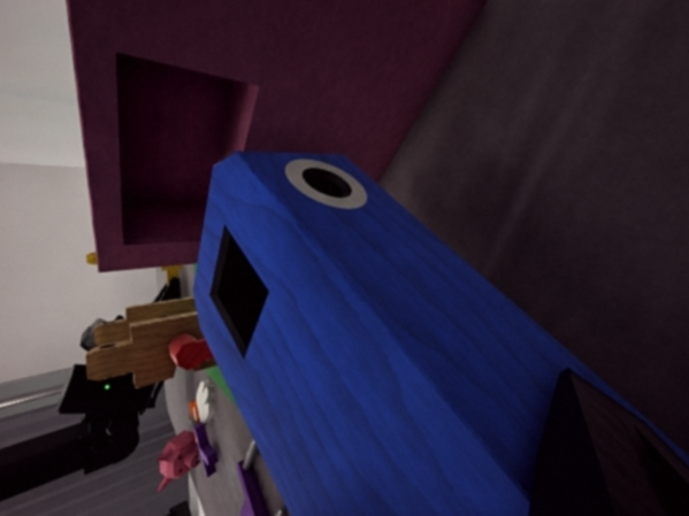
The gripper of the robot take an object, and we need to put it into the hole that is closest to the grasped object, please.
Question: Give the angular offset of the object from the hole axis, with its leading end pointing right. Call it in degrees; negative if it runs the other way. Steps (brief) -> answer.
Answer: Leading end at [252, 229]
50 mm back along its center line: [368, 388]
If it were straight, that would be at [328, 415]
The difference has a component of 46.4 px right
At about 5.16 px/mm, that's 46.4 / 5.16 = 9.0 mm
Its back end leans asin(9.0 / 50) = 10° that way, so its leading end points left
So: -10
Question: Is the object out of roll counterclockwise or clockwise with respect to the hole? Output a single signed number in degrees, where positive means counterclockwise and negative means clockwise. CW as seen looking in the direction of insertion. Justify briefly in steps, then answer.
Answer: Across its leading end, its midline runs from [200, 236] to [293, 223]
Matched to the hole, that would run from [200, 237] to [294, 222]
So it's rolled about 1° clockwise
So: -1
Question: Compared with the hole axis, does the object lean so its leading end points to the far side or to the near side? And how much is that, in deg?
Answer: Far side, 1°
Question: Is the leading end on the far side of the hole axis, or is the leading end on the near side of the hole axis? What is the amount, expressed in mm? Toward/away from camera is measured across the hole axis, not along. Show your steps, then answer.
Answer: Leading end at [252, 229], hole at [184, 173]
Gap along the axis ≈ 23.6 mm
Pushed straight in, it lands at [230, 176]
Its miss has a component of 13.4 px to the far side
Scale that way ≈ 2.7 px/mm
Offset = 13.4 / 2.7 = 5.0 mm
So: Far side, 5.0 mm
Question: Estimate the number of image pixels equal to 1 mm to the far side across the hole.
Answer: 2.9
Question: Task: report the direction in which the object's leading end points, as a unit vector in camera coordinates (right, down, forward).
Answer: [-0.59, -0.65, 0.48]
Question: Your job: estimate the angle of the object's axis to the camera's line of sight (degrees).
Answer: 51°
